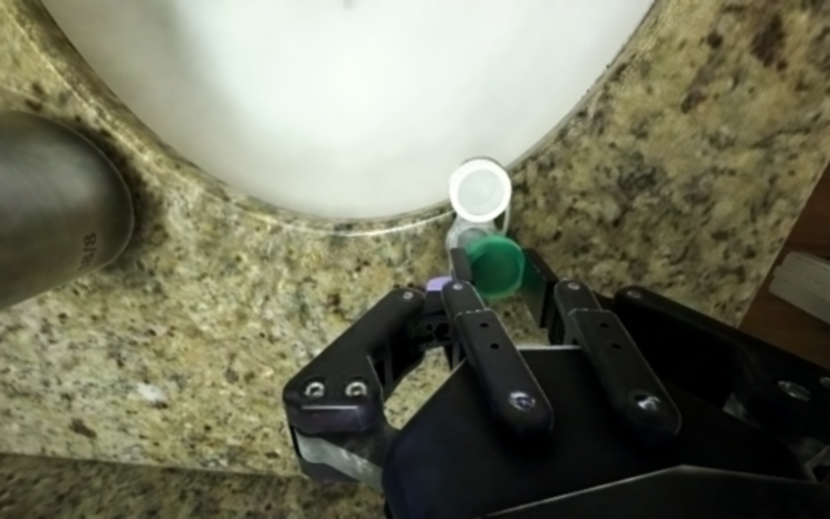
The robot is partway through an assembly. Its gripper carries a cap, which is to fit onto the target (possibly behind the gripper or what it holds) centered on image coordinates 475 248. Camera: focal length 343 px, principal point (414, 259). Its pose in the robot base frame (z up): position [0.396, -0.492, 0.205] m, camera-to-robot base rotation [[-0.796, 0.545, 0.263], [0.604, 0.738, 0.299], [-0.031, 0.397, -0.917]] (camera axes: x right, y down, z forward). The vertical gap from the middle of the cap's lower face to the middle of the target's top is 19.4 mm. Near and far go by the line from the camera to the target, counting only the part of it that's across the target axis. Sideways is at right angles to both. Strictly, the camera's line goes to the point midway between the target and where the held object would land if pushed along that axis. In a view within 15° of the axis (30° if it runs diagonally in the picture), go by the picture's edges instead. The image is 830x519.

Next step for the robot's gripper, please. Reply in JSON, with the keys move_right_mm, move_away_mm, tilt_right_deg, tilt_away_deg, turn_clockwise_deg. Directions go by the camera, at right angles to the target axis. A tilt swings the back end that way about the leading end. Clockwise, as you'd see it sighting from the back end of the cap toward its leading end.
{"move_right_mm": -4.9, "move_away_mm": -2.5, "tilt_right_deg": 2, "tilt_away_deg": -5, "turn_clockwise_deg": 0}
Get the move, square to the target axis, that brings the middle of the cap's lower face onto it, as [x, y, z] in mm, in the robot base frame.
[4.2, -3.6, 0.0]
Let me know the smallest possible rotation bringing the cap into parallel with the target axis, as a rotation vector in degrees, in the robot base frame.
[4, -3, 0]
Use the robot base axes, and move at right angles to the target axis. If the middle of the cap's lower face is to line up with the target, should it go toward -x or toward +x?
+x
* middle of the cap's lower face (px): (491, 263)
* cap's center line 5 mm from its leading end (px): (493, 268)
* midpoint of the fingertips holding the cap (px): (491, 264)
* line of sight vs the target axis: 22.9 deg
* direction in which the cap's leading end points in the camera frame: [0.02, -0.48, 0.88]
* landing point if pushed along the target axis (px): (485, 248)
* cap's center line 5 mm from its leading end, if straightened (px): (493, 267)
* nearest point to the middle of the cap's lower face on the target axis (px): (480, 262)
